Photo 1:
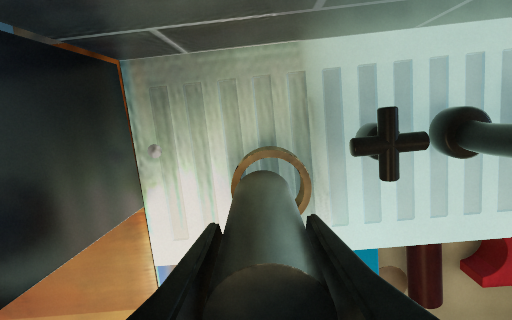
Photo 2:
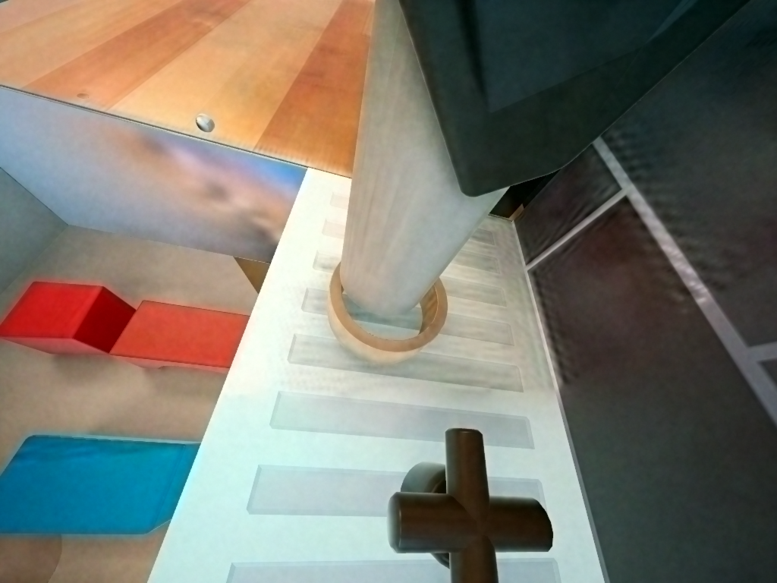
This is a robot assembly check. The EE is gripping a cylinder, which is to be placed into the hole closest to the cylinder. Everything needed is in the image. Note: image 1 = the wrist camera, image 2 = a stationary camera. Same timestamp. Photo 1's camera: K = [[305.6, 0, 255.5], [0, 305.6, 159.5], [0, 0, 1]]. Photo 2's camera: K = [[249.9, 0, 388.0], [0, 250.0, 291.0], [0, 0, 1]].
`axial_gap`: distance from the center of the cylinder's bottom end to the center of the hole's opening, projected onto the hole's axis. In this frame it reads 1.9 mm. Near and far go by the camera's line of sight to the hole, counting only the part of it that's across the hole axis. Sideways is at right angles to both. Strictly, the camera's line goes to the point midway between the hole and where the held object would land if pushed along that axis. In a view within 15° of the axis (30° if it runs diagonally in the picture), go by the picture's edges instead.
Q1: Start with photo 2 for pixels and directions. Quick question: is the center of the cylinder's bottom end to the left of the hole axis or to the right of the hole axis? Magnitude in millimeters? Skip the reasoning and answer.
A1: 4.7 mm left
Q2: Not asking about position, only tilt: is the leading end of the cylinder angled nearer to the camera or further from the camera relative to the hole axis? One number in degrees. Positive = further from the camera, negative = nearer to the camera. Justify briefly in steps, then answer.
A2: Leading end at [384, 275]
30 mm back along its center line: [412, 207]
If it were straight, that would be at [414, 206]
The difference has a component of 1.3 px nearer to the camera
At about 2.83 px/mm, that's 1.3 / 2.83 = 0.5 mm
Its rear end leans asin(0.5 / 30) = 1° that way, so its leading end points further from the camera
So: 1
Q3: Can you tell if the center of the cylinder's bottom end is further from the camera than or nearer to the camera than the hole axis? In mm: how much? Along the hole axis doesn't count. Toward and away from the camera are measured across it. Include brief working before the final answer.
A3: Photo 2: leading end at [384, 275], hole at [391, 292]
Photo 1: leading end at [262, 198], hole at [271, 189]
Let g be the gap along the axis, d the offset away from photo 2's camera, and s the offset to the right in photo 2
s ≈ -4.7 mm
In photo 2 it looks 3.5 mm out along the axis: 0.54 g + 0.84 d + 0.04 s = 3.5
In photo 1 it looks -4.6 mm across the axis (right is positive): -0.95 d + 0.32 s = -4.6
Solving: g = 1.8 mm, d = 3.3 mm
So: 3.3 mm further
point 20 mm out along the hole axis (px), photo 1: [272, 202]
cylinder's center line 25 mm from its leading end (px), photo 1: [263, 216]
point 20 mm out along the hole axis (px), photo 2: [411, 256]
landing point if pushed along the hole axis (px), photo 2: [382, 278]
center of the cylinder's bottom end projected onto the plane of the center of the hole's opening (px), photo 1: [262, 197]
